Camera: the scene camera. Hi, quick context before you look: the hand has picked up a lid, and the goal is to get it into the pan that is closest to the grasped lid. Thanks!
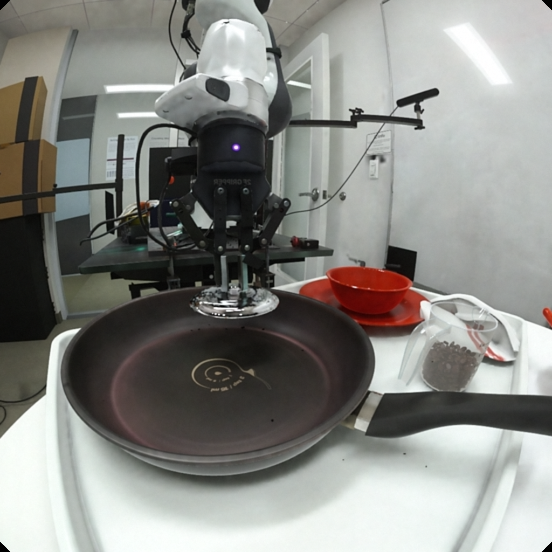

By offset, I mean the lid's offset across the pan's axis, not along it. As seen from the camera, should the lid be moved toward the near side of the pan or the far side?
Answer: near
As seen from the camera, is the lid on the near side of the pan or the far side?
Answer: far
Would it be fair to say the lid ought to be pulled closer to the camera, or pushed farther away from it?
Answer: pulled
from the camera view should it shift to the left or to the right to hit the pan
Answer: to the left
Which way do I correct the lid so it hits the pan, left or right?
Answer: left
